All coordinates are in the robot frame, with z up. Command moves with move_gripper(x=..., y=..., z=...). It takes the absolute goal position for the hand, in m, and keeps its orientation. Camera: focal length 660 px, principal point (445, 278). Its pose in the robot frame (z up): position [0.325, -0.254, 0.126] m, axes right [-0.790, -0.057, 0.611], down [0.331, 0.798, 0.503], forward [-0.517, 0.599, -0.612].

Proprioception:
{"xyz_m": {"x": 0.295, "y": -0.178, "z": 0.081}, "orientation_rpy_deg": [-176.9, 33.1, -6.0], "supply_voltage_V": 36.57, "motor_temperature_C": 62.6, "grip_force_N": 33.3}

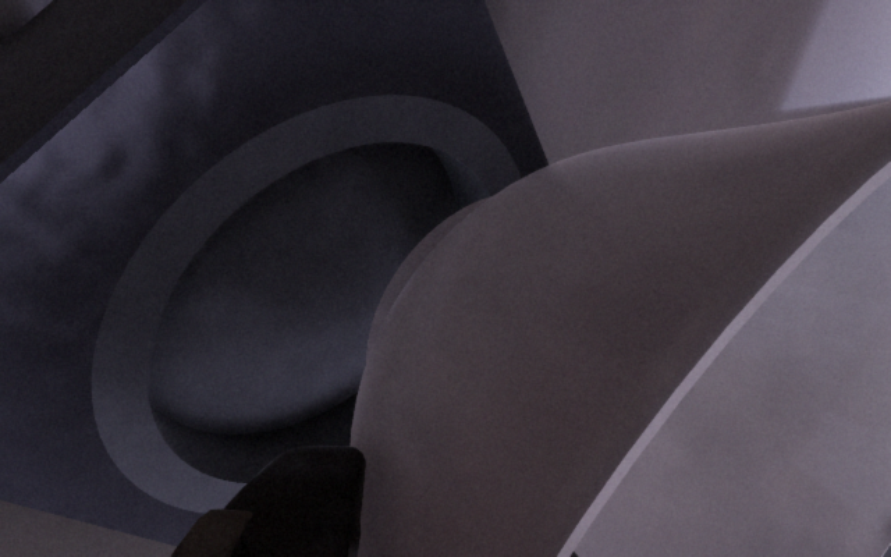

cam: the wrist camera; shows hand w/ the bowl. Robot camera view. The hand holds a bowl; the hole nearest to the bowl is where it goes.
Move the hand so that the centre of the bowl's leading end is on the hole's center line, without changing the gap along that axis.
move_gripper(x=0.315, y=-0.172, z=0.081)
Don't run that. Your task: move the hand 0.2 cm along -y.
move_gripper(x=0.295, y=-0.180, z=0.081)
